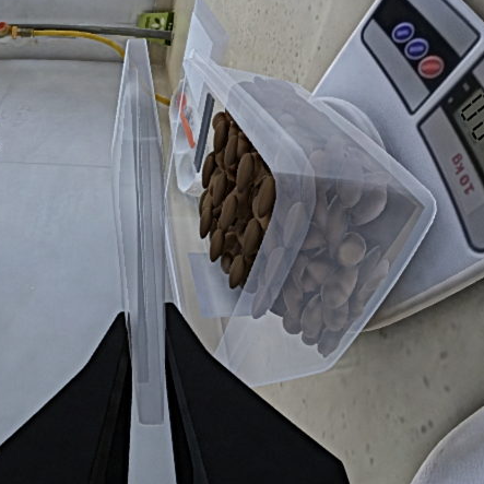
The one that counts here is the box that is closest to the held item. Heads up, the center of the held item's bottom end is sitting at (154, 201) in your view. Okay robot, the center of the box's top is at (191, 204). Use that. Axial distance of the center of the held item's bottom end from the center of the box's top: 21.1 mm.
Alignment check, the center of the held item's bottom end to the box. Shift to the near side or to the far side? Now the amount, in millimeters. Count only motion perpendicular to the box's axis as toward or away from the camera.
Can't tell exactly from this view: probably between 9 mm to the far side and 19 mm to the far side. A closer look or another angle would help.

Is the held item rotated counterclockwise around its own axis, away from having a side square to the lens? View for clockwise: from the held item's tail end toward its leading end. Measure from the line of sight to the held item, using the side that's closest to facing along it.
no

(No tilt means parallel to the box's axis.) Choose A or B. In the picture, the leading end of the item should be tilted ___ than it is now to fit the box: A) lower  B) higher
A

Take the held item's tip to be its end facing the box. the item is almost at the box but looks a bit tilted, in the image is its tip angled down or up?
its tip is angled up.

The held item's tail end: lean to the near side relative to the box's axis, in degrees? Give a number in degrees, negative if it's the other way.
-7.0

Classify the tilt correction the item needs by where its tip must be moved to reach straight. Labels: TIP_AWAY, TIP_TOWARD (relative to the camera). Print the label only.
TIP_AWAY

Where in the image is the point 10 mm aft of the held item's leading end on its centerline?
(132, 202)

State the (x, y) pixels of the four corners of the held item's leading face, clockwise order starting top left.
(145, 35), (164, 161), (163, 432), (151, 211)

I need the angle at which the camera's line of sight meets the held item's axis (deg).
88.7

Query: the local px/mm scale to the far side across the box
0.5

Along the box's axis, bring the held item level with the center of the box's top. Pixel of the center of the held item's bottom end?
(198, 204)

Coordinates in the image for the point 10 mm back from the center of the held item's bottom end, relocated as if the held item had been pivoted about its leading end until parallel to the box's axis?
(132, 200)
